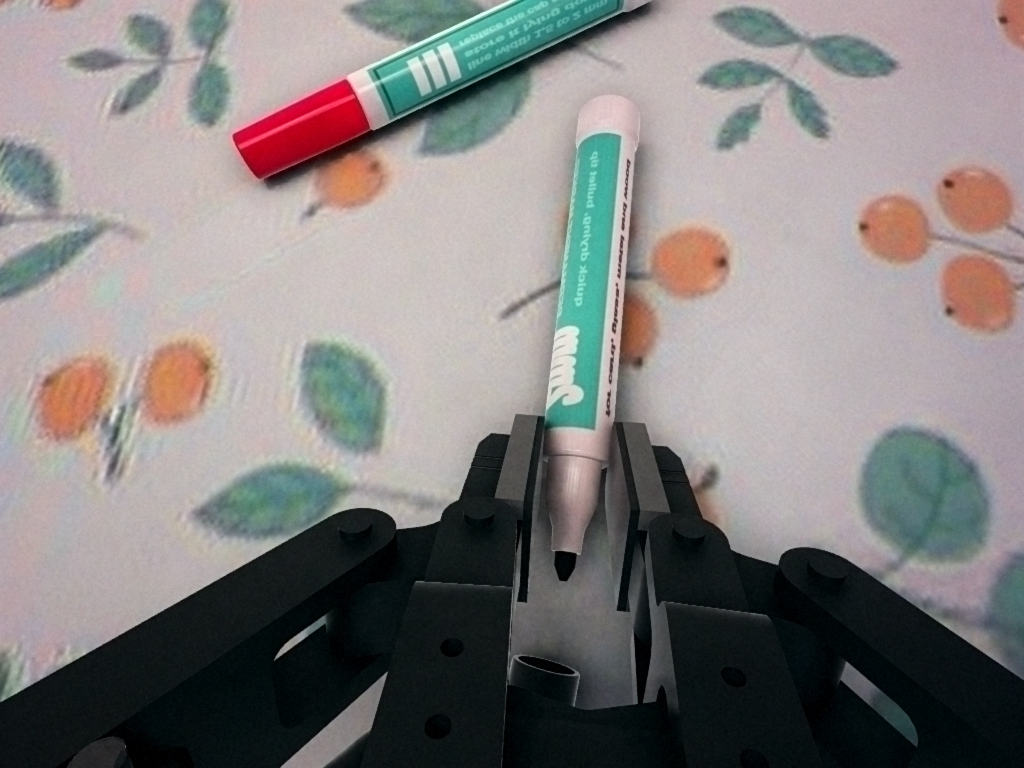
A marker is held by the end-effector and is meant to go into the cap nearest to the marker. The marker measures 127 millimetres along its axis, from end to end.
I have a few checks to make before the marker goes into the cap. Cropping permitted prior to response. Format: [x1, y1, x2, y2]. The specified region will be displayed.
[330, 408, 690, 768]
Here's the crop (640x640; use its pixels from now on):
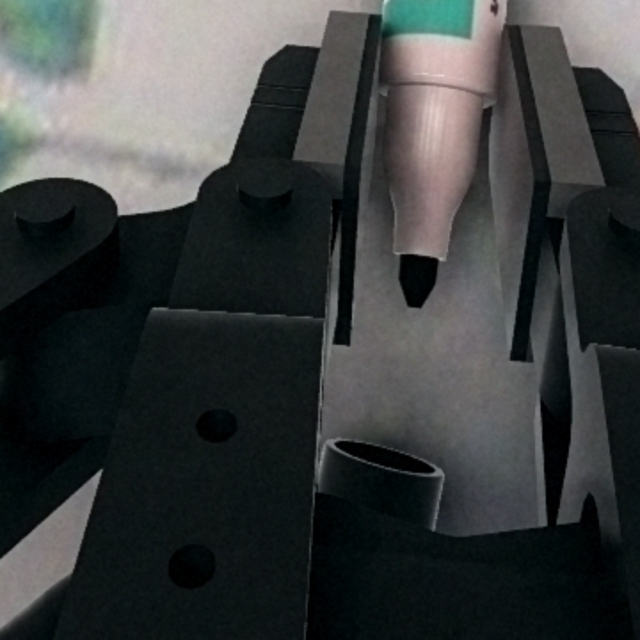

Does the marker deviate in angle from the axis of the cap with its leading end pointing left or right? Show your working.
Leading end at (414, 307)
30 mm back along its center line: (438, 66)
If it were straight, that would be at (462, 68)
The difference has a component of 23.8 px left
At about 7.79 px/mm, that's 23.8 / 7.79 = 3.1 mm
Its rear end leans asin(3.1 / 30) = 6° that way, so its leading end points right
Final answer: right

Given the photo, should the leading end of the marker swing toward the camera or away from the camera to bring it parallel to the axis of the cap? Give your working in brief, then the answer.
Leading end at (414, 307)
30 mm back along its center line: (438, 66)
If it were straight, that would be at (462, 68)
The difference has a component of 2.3 px away from the camera
At about 1.48 px/mm, that's 2.3 / 1.48 = 1.6 mm
Its rear end leans asin(1.6 / 30) = 3° that way, so its leading end points toward the camera
Final answer: away

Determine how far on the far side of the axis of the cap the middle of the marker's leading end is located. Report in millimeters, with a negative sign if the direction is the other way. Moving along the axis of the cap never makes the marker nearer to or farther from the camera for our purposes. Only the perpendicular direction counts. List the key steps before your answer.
Leading end at (414, 307), cap at (384, 456)
Gap along the axis ≈ 18.4 mm
Pushed straight in, it lands at (381, 470)
Its miss has a component of 13.7 px toward the camera
Scale that way ≈ 1.52 px/mm
Offset = 13.7 / 1.52 = 9.0 mm
Final answer: -9.0

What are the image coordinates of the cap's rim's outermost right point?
(435, 470)

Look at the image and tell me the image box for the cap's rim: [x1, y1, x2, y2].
[334, 440, 434, 473]

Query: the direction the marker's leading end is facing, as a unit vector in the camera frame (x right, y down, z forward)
[-0.13, 0.93, -0.33]
